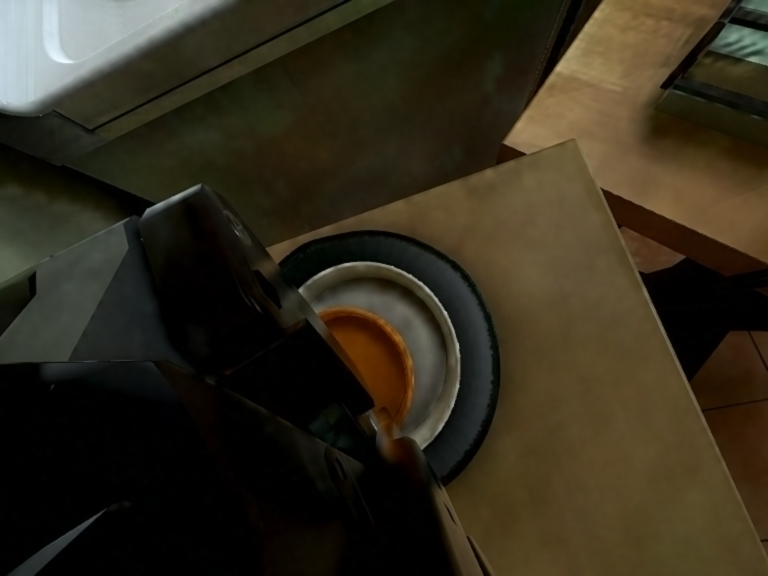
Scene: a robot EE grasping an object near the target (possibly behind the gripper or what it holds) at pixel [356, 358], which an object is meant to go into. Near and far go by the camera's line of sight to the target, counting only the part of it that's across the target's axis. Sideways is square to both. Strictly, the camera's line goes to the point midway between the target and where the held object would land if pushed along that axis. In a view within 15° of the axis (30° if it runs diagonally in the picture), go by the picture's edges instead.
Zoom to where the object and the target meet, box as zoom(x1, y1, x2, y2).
zoom(200, 206, 570, 576)
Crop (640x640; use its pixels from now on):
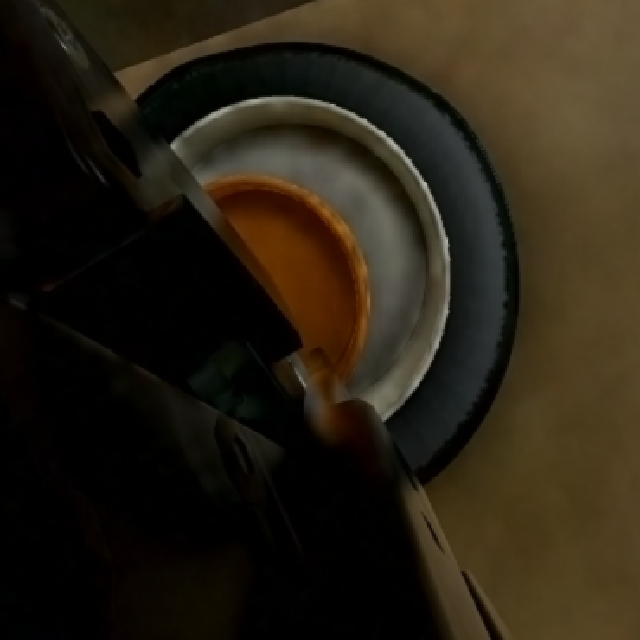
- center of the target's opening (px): [270, 264]
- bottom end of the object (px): [260, 291]
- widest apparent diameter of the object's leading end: 229 px
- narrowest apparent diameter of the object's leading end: 208 px
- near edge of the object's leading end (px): [359, 244]
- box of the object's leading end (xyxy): [161, 180, 370, 409]
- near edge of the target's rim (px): [420, 193]
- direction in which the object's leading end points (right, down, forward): [0.24, 0.12, 0.96]
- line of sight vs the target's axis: 20 degrees
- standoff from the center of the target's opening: 4.6 mm
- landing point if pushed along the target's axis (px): [266, 287]

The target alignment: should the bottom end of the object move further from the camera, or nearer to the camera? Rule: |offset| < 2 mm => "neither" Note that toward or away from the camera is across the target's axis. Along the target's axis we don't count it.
nearer
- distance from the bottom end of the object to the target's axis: 6.4 mm
